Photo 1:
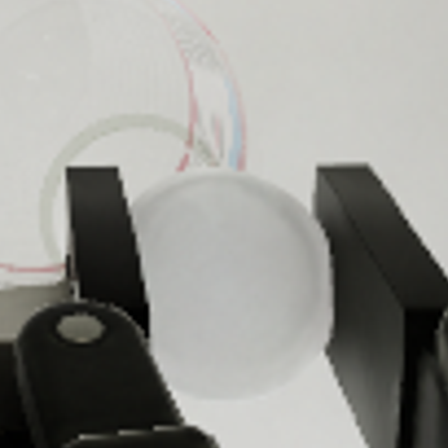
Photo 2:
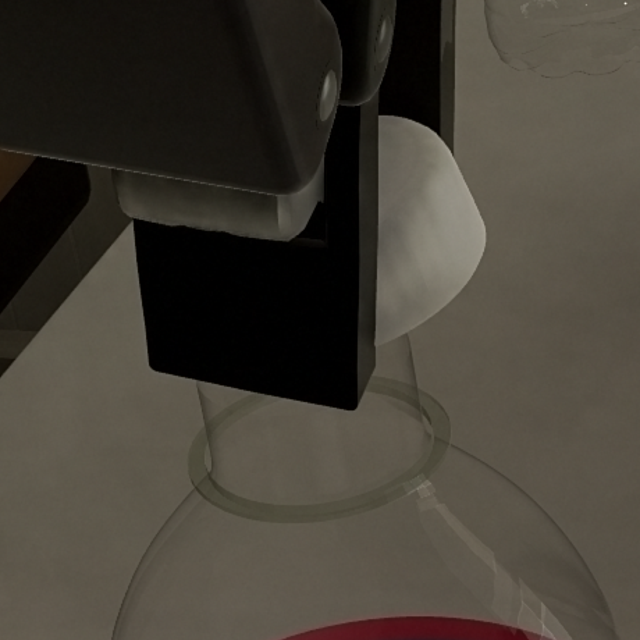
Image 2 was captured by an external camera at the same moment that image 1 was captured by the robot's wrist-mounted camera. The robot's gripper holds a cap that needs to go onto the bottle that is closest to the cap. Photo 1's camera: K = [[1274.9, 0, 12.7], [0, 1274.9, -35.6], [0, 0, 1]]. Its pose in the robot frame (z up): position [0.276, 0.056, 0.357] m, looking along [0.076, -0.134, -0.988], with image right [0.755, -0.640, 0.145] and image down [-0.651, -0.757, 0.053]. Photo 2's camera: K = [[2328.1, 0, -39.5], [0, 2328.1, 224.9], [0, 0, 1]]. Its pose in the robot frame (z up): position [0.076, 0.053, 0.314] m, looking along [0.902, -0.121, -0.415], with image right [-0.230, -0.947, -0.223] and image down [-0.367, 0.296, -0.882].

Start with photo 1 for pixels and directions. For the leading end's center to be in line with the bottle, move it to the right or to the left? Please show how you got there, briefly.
Leading end at [212, 277], bottle at [154, 230]
Gap along the axis ≈ 6.0 mm
Pushed straight on, it lands at [198, 264]
Its miss has a component of 44.5 px to the right
Scale that way ≈ 7.26 px/mm
Offset = 44.5 / 7.26 = 6.1 mm
Answer: Left
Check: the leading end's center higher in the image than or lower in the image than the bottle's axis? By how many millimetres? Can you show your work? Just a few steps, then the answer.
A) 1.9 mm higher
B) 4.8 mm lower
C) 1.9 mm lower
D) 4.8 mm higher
Leading end at [212, 277], bottle at [154, 230]
Gap along the axis ≈ 6.0 mm
Pushed straight on, it lands at [198, 264]
Its miss has a component of 35.4 px toward the bottom of the picture
Scale that way ≈ 7.37 px/mm
Offset = 35.4 / 7.37 = 4.8 mm
Answer: B
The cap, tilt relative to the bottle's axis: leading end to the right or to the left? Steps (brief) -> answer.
Leading end at [212, 277]
10 mm back along its center line: [225, 287]
If it were straight, that would be at [236, 301]
The difference has a component of 10.6 px to the left
At about 7.93 px/mm, that's 10.6 / 7.93 = 1.3 mm
Its tail end leans asin(1.3 / 10) = 7° that way, so its leading end points to the right
Answer: Right
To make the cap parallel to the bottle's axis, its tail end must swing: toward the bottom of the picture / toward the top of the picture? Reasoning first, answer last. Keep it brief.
Leading end at [212, 277]
10 mm back along its center line: [225, 287]
If it were straight, that would be at [236, 301]
The difference has a component of 14.6 px toward the top of the picture
At about 8.08 px/mm, that's 14.6 / 8.08 = 1.8 mm
Its tail end leans asin(1.8 / 10) = 10° that way, so its leading end points toward the bottom of the picture
Answer: Down
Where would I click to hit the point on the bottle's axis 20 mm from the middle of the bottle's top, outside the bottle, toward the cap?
[197, 274]
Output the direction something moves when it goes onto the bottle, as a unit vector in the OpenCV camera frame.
[-0.14, -0.05, 0.99]
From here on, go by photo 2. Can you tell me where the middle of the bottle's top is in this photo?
[301, 358]
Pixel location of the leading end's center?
[355, 279]
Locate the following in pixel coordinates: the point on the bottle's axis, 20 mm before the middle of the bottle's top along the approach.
[269, 186]
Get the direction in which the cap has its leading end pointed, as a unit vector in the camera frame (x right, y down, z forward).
[0.43, 0.80, 0.42]
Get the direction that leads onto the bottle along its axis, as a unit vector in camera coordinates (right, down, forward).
[0.22, 0.88, 0.42]
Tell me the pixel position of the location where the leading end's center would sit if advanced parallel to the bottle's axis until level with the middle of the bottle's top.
[363, 329]
